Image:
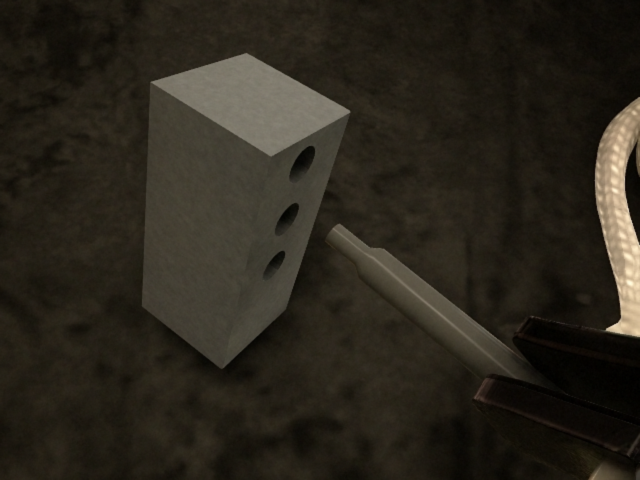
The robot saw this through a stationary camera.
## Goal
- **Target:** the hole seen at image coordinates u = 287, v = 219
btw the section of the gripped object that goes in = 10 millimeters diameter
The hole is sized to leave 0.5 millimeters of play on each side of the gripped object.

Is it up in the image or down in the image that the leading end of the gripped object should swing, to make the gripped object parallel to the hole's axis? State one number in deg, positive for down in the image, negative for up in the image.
6.1
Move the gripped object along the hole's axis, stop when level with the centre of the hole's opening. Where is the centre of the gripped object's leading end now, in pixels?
(286, 203)
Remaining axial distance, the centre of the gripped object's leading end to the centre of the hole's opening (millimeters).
15 mm
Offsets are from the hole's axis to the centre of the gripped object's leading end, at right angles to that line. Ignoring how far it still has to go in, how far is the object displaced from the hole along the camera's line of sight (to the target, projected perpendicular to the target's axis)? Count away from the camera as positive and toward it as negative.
-7 mm
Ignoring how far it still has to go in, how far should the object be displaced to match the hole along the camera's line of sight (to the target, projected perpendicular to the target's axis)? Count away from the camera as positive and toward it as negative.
+7 mm
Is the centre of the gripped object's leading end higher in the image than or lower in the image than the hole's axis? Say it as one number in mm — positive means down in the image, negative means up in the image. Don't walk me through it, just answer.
-4
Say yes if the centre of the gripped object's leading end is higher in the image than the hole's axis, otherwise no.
Yes
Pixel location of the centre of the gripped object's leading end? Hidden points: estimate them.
(332, 232)
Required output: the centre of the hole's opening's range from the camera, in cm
14.5 cm
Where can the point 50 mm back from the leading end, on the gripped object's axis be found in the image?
(491, 361)
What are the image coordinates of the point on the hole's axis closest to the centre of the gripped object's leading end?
(330, 248)
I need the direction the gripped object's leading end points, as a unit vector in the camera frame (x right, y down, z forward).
[-0.74, -0.61, 0.27]
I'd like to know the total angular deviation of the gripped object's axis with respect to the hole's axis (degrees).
6.1°
